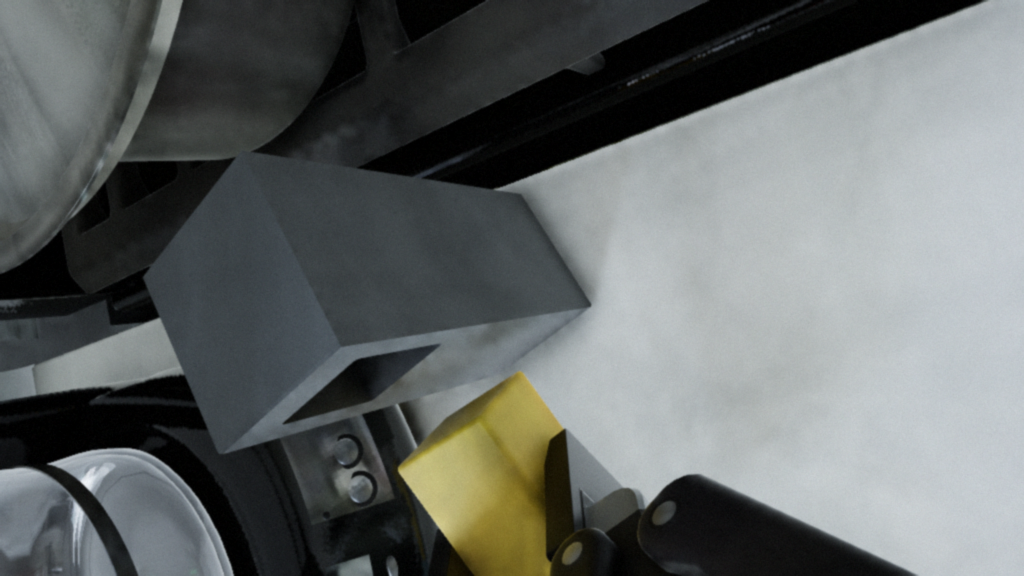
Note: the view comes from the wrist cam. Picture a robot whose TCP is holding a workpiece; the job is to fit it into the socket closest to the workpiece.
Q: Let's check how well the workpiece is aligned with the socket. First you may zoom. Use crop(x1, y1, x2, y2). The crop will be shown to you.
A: crop(240, 146, 670, 576)
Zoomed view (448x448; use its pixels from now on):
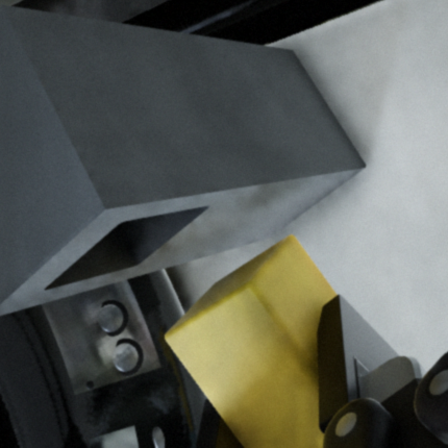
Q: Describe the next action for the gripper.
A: Tilt the workpiece's rear end 8.1° to the left and 14.5° toward the viewer, pivoting on its leading end. Turn it 2.7° anticlockwise, as seen from its rear end. Shift the workpiece 15 mm to the left and 10 mm toward the viewer. Then slide it straight in.
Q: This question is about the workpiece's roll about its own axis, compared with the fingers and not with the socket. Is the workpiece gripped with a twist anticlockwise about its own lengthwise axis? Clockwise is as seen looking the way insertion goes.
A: Yes
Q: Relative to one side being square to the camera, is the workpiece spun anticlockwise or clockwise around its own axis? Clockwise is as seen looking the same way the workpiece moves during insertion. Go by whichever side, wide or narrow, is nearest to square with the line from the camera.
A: Anticlockwise
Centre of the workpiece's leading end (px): (230, 282)
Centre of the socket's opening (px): (130, 246)
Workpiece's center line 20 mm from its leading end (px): (282, 354)
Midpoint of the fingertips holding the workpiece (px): (303, 379)
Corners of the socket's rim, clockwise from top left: (41, 291), (121, 221), (212, 205), (137, 265)
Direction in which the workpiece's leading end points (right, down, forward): [-0.59, -0.81, -0.01]
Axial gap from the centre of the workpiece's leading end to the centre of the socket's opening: 15 mm
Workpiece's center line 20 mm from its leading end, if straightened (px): (274, 363)
